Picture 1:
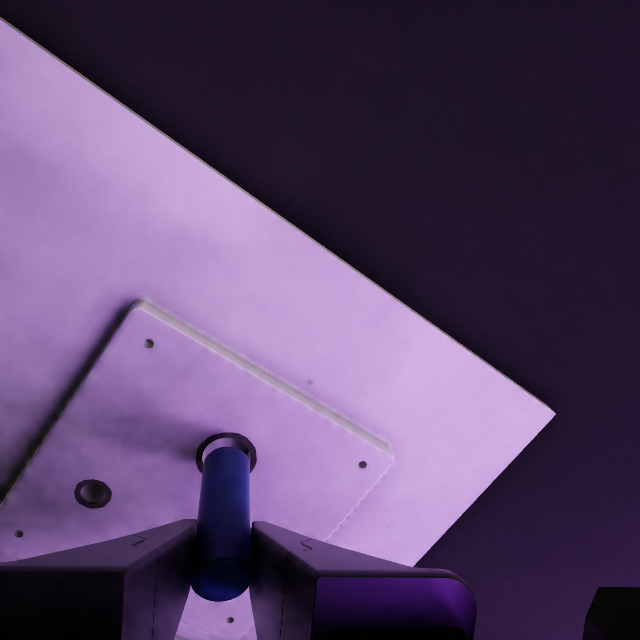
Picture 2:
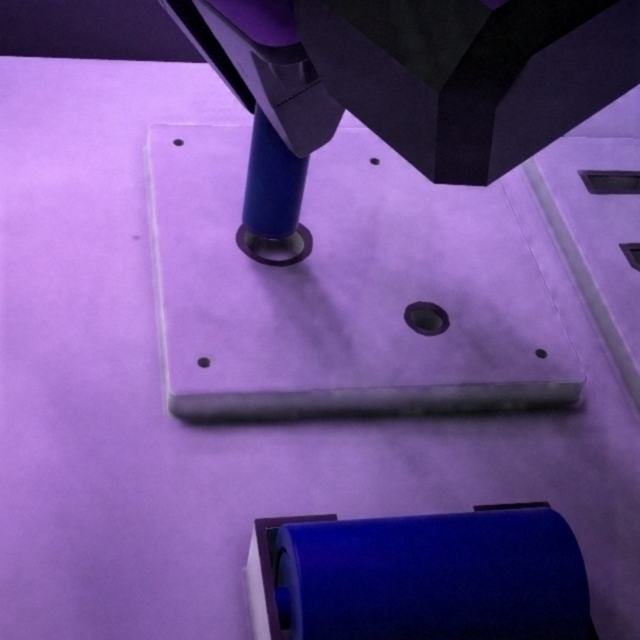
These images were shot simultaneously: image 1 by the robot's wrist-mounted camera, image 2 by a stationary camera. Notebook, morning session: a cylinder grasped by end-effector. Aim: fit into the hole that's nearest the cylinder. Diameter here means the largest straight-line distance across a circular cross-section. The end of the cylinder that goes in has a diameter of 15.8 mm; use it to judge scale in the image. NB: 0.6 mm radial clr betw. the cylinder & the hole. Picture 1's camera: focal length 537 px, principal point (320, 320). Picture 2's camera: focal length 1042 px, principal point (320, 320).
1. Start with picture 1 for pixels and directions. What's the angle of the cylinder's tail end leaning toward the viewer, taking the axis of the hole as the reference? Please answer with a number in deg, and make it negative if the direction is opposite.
-1
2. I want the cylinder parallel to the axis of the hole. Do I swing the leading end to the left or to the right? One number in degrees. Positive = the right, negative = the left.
0
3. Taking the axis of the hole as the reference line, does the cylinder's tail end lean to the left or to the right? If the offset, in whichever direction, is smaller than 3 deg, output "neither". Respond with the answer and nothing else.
neither
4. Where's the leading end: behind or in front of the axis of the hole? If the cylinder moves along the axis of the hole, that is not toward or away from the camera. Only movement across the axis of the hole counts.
in front
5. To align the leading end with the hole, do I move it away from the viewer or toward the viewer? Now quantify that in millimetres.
away, 3 mm
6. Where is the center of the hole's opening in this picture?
(226, 458)
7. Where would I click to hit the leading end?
(226, 464)
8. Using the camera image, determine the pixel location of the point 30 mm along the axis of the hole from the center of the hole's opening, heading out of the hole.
(223, 516)
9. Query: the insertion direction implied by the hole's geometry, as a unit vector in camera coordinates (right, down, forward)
[-0.13, -0.36, 0.92]
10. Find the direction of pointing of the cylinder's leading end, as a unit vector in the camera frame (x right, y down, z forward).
[-0.13, -0.37, 0.92]
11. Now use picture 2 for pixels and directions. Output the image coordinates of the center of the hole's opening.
(274, 239)
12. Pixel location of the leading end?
(269, 222)
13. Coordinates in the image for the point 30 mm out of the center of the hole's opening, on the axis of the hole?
(287, 154)
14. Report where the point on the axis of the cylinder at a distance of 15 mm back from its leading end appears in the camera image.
(276, 178)
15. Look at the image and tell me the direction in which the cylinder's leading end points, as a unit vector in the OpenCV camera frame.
[-0.15, 0.70, 0.70]
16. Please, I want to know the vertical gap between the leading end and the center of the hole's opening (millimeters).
8 mm
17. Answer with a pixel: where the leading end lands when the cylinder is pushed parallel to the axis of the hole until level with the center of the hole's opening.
(266, 242)
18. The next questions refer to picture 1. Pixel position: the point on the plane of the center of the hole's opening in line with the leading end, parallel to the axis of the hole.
(227, 451)
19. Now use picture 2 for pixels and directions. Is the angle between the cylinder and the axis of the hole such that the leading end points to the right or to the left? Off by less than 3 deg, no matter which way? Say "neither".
neither
